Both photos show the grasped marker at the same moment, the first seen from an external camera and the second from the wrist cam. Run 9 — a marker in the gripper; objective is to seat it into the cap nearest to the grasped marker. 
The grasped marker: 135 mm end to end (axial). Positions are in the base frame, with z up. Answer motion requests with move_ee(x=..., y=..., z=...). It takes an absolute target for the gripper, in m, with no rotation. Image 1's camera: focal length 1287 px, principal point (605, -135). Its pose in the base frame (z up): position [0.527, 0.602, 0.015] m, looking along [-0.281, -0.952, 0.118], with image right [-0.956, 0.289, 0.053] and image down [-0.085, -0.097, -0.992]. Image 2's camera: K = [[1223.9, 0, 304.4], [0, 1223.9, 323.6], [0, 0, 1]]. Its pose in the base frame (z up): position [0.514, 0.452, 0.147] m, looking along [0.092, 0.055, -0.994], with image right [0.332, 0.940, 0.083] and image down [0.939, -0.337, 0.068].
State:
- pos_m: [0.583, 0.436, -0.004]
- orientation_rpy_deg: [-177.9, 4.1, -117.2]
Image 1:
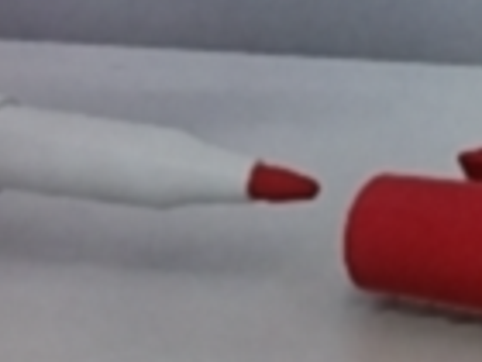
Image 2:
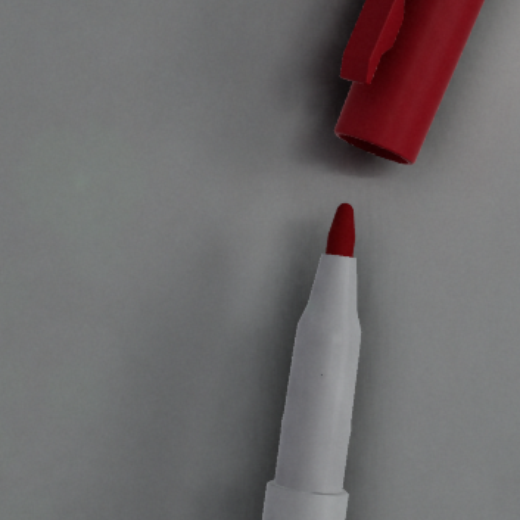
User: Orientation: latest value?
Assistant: [-177.9, 4.1, -117.2]
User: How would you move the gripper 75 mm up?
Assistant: move_ee(x=0.583, y=0.436, z=0.071)
